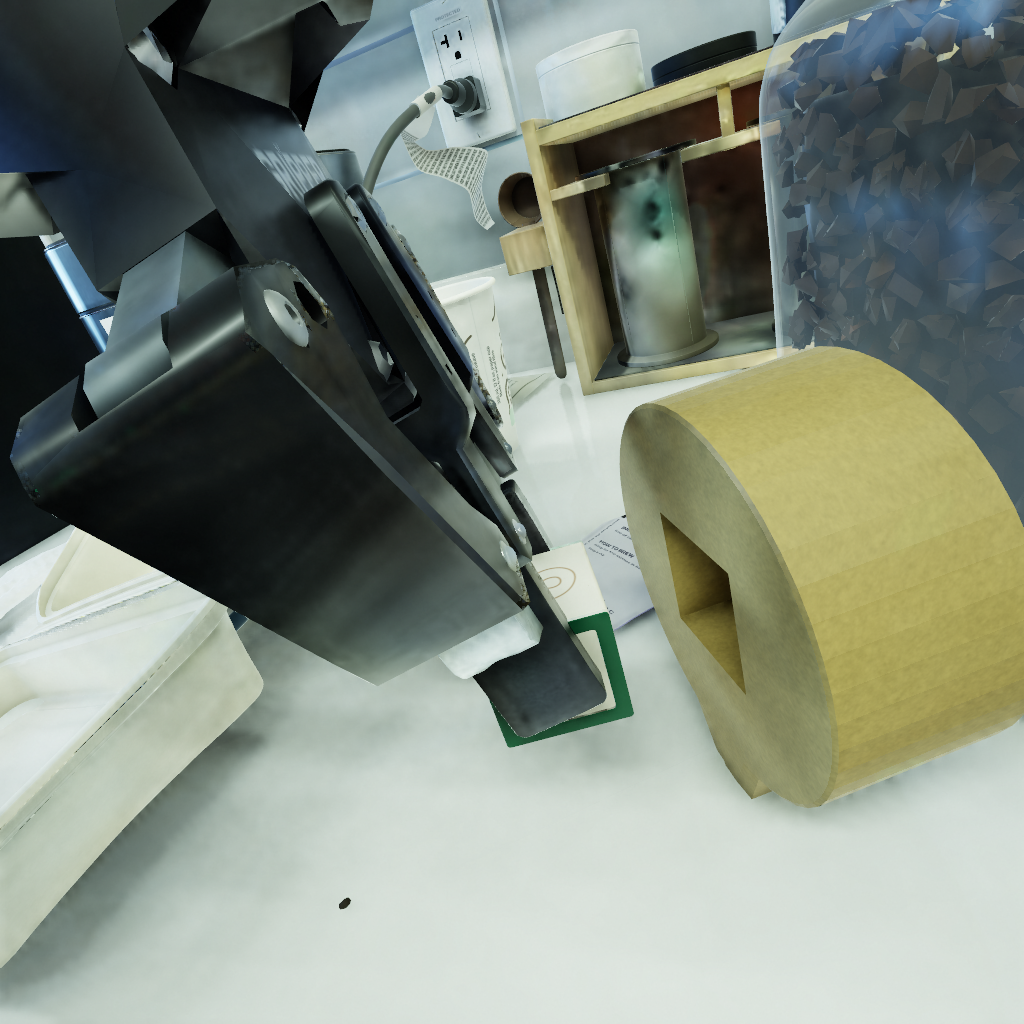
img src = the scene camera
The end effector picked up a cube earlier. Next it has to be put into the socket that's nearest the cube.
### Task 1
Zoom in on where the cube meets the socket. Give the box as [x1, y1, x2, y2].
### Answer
[450, 400, 830, 780]
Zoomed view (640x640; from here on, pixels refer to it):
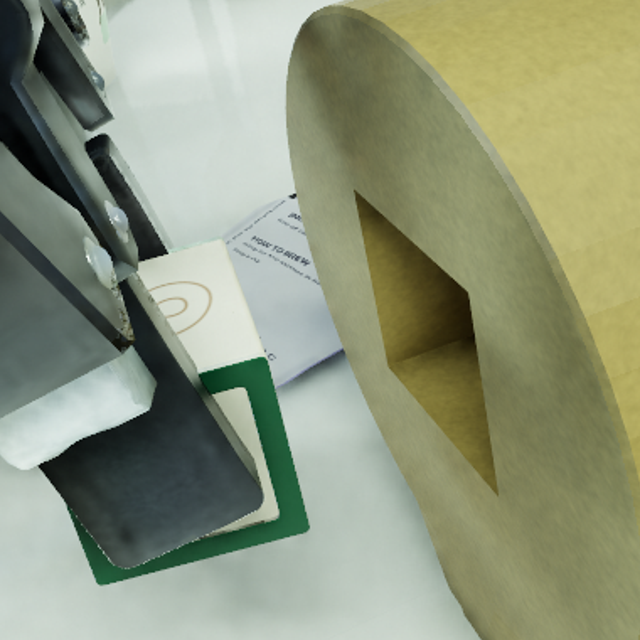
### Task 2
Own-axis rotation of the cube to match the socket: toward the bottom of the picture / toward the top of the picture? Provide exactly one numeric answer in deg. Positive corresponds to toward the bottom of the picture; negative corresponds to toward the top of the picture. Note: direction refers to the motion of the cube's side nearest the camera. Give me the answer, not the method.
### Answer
-2
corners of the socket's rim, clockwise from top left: (353, 188), (468, 292), (499, 497), (387, 366)
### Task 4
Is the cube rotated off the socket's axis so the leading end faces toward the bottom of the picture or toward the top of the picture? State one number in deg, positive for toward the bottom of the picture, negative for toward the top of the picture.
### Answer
+5
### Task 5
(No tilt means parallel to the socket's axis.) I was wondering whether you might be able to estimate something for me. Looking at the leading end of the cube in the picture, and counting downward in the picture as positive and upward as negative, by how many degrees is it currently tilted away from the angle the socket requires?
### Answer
+5°
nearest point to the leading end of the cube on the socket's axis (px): (267, 392)
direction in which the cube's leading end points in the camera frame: [0.96, -0.27, -0.05]
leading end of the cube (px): (265, 376)
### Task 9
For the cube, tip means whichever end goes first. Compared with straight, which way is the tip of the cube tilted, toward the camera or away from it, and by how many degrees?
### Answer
Toward the camera, 7°
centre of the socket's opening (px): (422, 334)
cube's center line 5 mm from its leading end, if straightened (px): (231, 388)
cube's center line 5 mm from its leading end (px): (230, 385)
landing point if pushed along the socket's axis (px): (422, 318)
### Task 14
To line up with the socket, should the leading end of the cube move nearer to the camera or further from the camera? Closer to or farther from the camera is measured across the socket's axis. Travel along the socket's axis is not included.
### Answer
further
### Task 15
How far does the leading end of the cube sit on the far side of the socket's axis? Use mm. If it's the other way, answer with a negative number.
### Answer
-2.9
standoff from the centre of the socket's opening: 23.8 mm
